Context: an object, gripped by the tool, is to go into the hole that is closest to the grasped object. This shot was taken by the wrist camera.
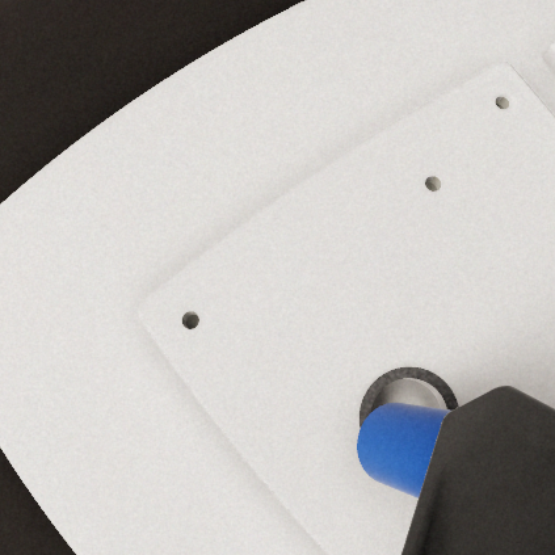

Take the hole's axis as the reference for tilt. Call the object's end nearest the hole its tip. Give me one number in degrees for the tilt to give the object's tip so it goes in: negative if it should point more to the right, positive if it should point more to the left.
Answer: -20°
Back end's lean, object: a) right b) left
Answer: a
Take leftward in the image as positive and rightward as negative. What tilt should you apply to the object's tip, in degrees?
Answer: -20°
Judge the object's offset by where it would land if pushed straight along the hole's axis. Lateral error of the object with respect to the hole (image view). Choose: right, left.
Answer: Left
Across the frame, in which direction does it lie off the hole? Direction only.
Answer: left
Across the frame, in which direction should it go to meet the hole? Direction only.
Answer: right
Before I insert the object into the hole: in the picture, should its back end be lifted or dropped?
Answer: Lifted
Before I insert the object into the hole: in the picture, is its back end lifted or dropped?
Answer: Dropped
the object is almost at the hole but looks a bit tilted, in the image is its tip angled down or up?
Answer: its tip is angled up.
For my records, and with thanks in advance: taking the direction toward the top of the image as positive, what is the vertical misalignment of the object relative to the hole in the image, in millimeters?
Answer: -5 mm
